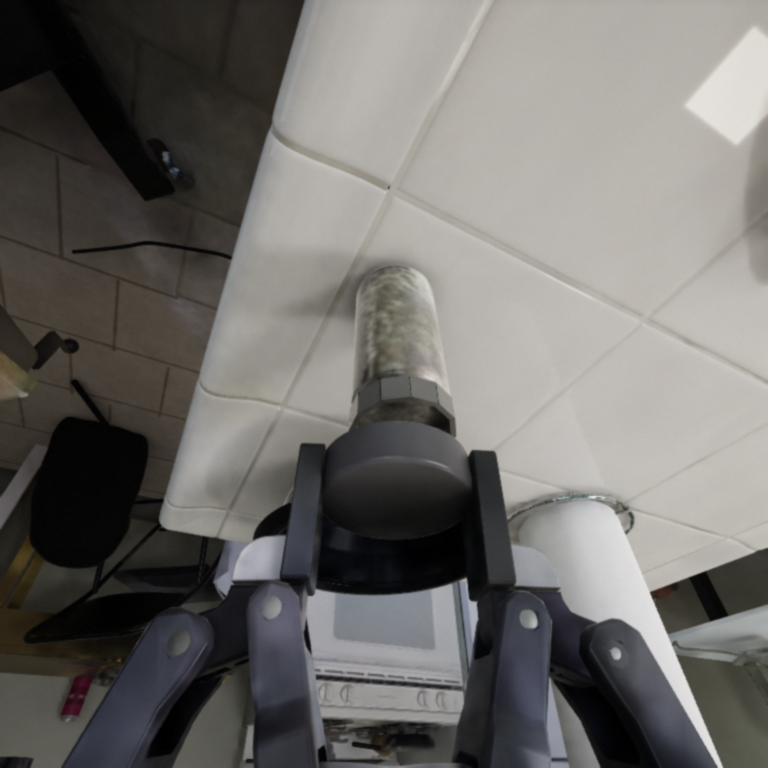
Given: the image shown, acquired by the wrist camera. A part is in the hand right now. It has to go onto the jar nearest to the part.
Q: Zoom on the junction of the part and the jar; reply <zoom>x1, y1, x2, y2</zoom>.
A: <zoom>290, 290, 520, 520</zoom>
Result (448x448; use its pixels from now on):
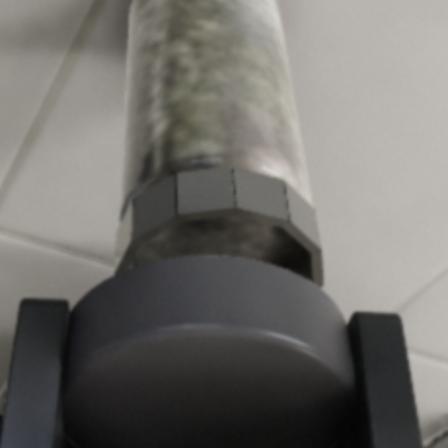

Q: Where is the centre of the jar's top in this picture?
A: (220, 280)

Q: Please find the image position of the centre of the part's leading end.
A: (204, 345)

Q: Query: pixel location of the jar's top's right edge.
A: (326, 275)

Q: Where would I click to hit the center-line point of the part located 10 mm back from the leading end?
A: (205, 401)

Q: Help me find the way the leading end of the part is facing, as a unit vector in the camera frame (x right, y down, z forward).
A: [0.00, -0.71, 0.71]

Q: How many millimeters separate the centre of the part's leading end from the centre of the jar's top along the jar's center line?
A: 22.2 mm

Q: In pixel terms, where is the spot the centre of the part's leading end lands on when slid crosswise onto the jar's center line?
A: (226, 385)

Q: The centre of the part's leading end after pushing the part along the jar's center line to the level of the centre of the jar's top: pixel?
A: (200, 239)

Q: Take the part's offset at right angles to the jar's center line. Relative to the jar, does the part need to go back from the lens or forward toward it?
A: Back from the lens, 12.3 mm.

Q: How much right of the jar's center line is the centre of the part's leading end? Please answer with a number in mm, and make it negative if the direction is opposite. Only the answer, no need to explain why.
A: -3.2

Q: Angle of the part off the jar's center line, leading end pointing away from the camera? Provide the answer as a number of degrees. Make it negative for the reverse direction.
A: 1

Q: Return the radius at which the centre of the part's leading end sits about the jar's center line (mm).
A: 12.7
